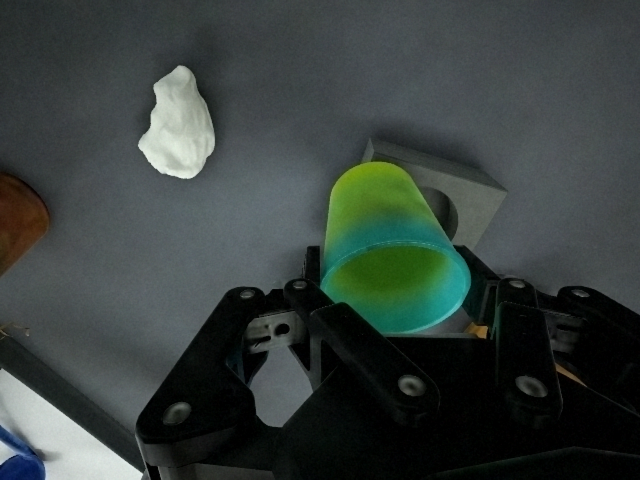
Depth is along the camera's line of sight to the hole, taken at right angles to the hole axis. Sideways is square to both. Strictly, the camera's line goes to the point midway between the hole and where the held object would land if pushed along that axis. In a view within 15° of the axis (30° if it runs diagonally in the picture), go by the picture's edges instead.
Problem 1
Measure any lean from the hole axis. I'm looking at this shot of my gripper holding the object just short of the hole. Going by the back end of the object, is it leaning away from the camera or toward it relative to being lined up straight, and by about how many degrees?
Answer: Away from the camera, 13°
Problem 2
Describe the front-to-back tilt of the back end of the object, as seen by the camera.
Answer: Leaning away from the camera
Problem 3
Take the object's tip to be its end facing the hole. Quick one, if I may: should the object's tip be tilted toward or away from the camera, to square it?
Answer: Away
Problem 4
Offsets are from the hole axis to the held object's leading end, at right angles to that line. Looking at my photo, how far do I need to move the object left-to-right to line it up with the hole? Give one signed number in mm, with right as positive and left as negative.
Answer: +19.6 mm
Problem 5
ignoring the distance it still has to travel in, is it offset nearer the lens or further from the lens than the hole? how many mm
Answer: nearer the lens, 31.4 mm
